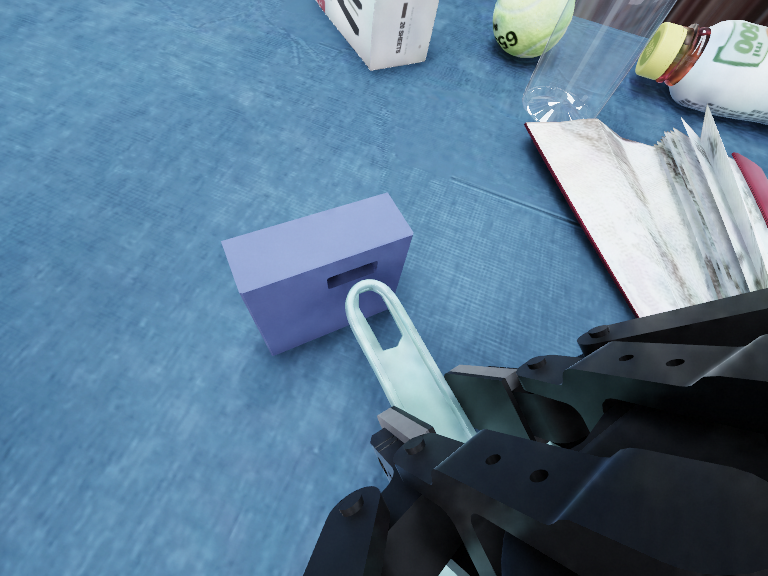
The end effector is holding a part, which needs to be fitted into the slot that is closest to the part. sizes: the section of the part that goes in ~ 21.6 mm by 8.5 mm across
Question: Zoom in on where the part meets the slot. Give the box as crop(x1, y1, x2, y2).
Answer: crop(240, 230, 520, 510)
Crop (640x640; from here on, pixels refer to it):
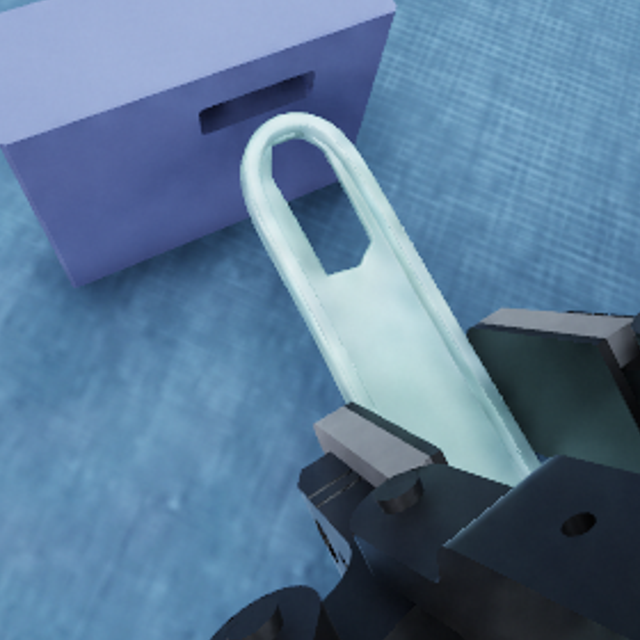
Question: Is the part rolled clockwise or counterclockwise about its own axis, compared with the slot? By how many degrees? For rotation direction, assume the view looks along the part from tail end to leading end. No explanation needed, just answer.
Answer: 0°
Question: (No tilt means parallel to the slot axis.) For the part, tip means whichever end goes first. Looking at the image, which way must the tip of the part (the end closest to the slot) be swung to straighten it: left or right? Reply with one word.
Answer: right
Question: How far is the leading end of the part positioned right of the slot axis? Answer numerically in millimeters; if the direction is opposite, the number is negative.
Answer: 0.2
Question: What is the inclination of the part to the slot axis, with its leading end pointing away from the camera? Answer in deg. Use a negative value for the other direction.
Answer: -13
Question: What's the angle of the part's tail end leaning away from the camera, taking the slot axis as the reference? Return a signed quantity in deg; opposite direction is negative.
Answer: 13
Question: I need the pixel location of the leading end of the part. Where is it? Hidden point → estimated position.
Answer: (270, 123)
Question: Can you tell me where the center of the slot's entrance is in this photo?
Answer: (258, 102)
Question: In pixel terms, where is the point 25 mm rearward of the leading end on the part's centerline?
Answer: (341, 249)
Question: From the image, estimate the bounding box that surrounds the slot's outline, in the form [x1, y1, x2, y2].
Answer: [199, 68, 316, 136]
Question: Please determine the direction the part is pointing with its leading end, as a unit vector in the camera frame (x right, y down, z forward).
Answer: [-0.49, -0.85, 0.17]
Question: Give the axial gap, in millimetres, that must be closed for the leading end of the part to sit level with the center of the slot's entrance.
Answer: 4.6 mm
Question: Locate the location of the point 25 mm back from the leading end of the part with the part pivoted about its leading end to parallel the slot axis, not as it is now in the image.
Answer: (334, 246)
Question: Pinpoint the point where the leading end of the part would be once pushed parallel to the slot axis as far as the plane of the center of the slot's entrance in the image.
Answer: (259, 102)
